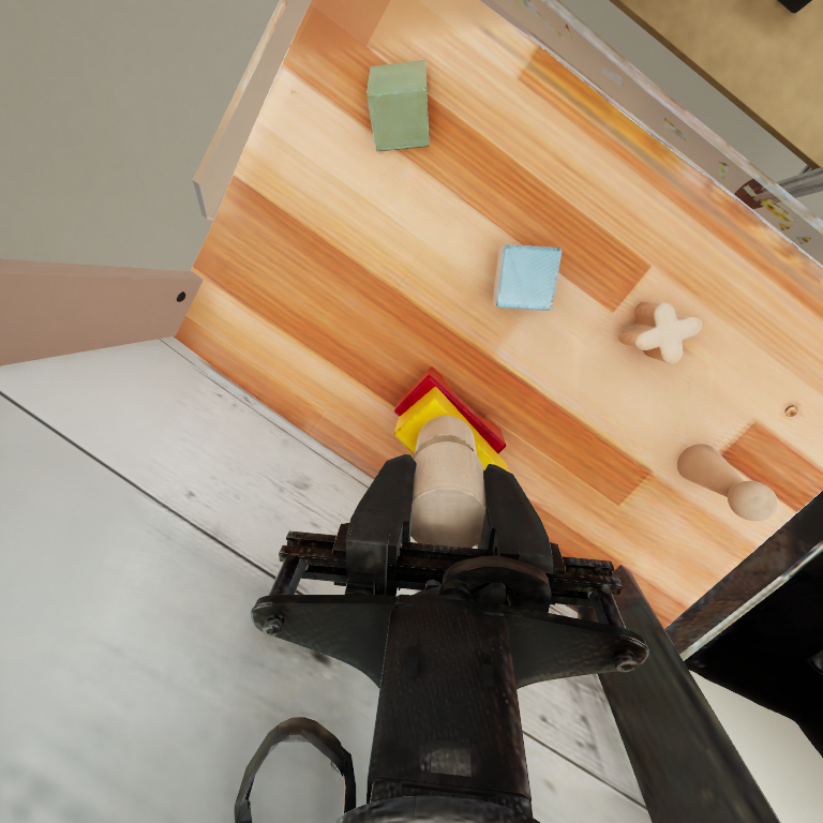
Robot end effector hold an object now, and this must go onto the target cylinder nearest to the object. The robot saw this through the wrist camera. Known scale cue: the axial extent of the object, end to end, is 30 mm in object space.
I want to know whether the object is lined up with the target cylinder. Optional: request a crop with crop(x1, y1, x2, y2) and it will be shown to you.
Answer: crop(350, 380, 540, 570)
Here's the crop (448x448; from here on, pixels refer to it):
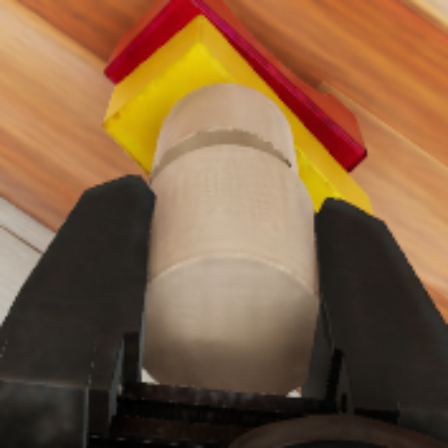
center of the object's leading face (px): [227, 216]
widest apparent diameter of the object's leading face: 171 px
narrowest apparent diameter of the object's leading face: 140 px
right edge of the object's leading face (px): [313, 218]
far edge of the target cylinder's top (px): [221, 271]
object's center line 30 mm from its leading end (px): [228, 336]
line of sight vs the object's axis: 35.0°
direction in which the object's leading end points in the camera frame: [0.07, -0.46, 0.89]
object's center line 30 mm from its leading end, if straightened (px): [225, 301]
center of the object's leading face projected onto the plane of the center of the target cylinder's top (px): [228, 187]
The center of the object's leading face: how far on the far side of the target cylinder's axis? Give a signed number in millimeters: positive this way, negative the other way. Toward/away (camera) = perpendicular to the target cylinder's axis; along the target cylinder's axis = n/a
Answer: -2.8
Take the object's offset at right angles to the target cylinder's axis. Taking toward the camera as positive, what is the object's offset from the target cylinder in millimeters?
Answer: 2.8 mm
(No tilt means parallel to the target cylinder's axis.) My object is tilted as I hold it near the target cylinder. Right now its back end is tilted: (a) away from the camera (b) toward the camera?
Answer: a
